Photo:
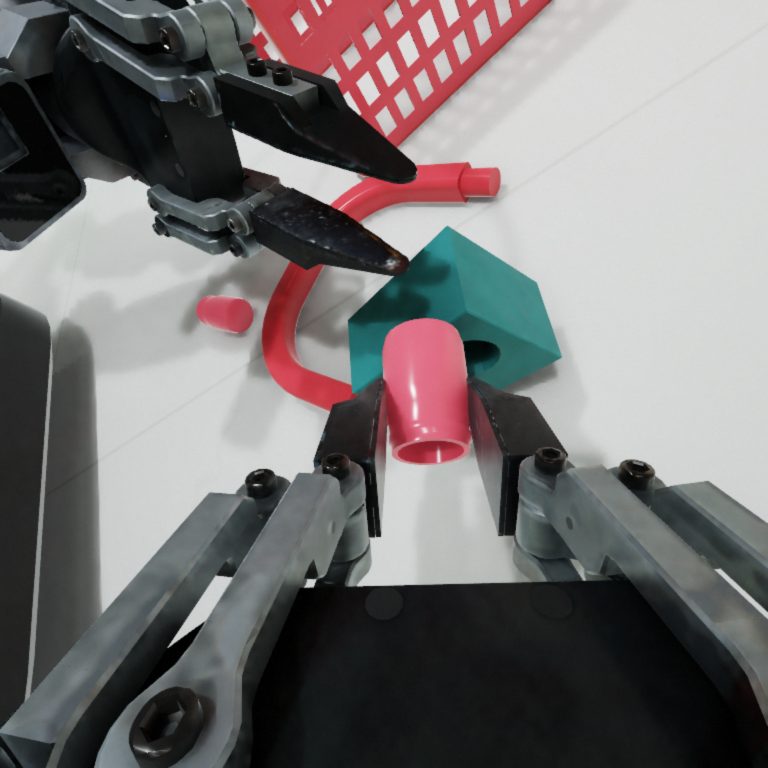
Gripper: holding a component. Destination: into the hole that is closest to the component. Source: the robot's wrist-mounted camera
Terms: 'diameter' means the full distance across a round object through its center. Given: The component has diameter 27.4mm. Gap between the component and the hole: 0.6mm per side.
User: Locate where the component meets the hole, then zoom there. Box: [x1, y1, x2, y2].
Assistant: [240, 190, 590, 540]
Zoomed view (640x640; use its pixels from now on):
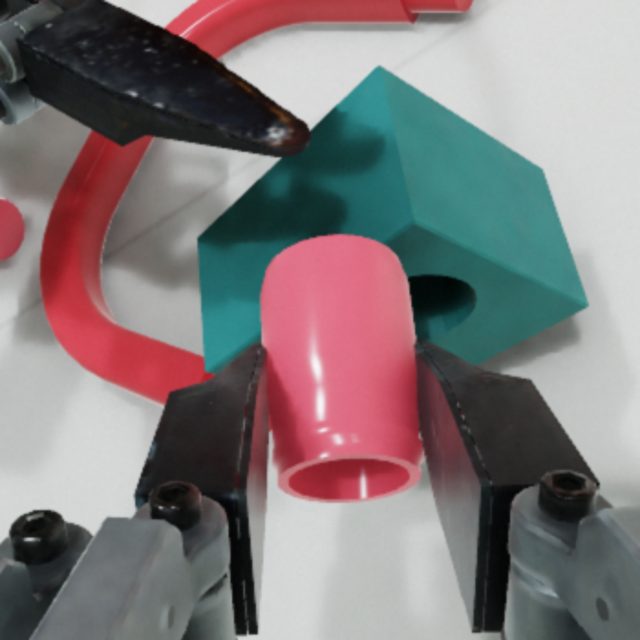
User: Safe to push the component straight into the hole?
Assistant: No. Swing the component's back end 4° right, pivoting on its leading end. Shift the component 13.8 mm right and 24.4 mm away from the camera. Then slide it straight in.
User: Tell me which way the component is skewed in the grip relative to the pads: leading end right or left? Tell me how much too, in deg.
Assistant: left, 1°
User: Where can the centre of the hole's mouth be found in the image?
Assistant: [409, 312]
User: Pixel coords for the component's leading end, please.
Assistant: [332, 270]
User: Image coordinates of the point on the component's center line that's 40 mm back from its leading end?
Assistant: [347, 469]
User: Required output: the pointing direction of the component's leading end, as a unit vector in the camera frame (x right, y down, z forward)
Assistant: [-0.02, -0.87, 0.48]
